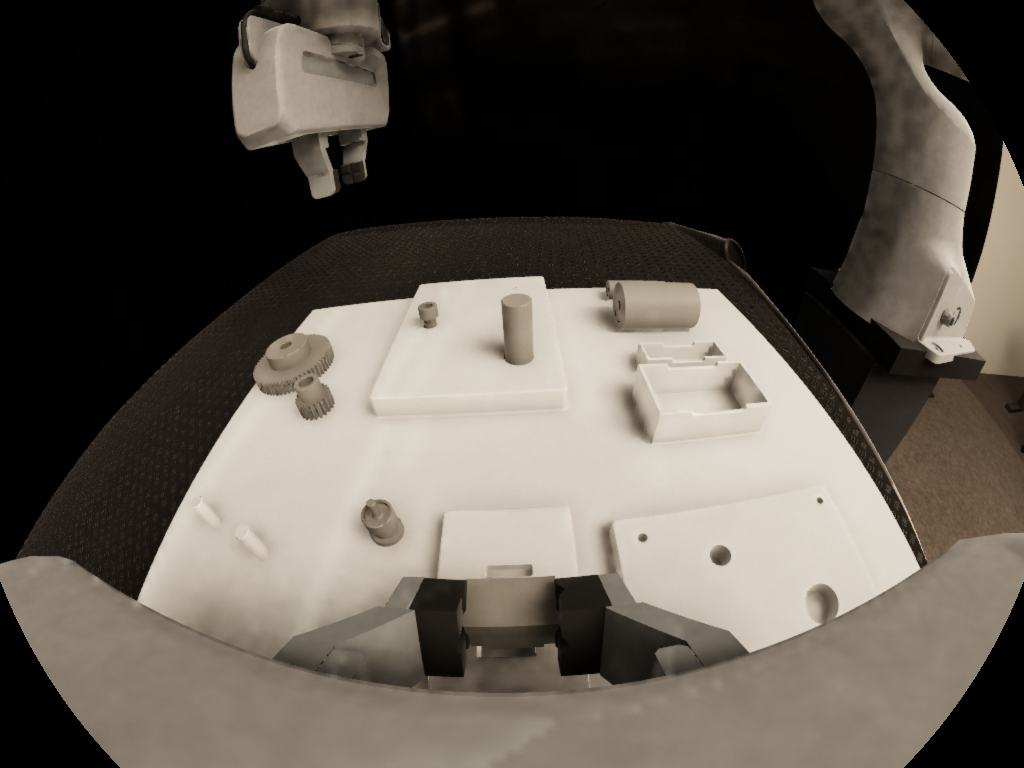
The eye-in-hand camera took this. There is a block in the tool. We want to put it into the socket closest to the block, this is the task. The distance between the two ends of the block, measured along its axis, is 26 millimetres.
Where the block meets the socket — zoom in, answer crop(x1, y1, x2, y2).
crop(460, 550, 590, 680)
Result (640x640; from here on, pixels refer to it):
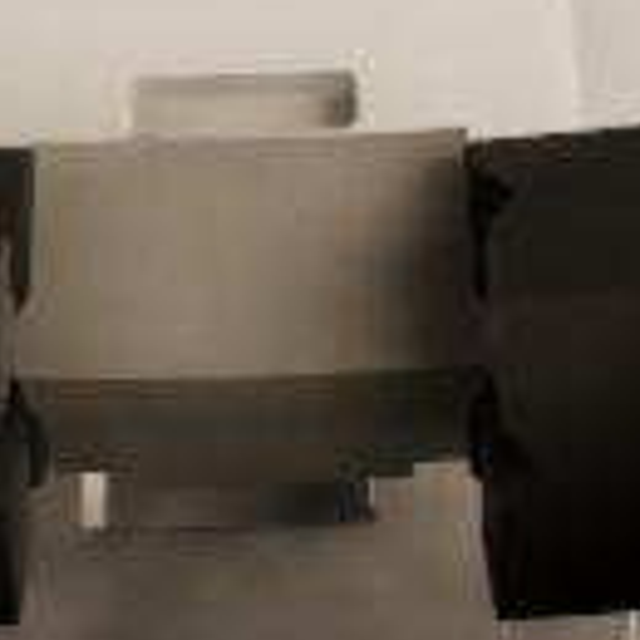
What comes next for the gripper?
Tilt the block's top 4 deg toward the bottom of the picture, pivoting on its lower end. Move the block 3.1 mm left and 1.4 mm toward the top of the picture. Then slide it straight in.
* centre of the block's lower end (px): (261, 419)
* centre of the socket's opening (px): (227, 457)
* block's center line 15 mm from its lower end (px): (255, 333)
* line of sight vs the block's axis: 18 deg
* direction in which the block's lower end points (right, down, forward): [0.02, 0.83, 0.56]
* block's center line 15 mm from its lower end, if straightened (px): (246, 353)
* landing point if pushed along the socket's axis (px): (274, 476)
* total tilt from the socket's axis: 5 deg
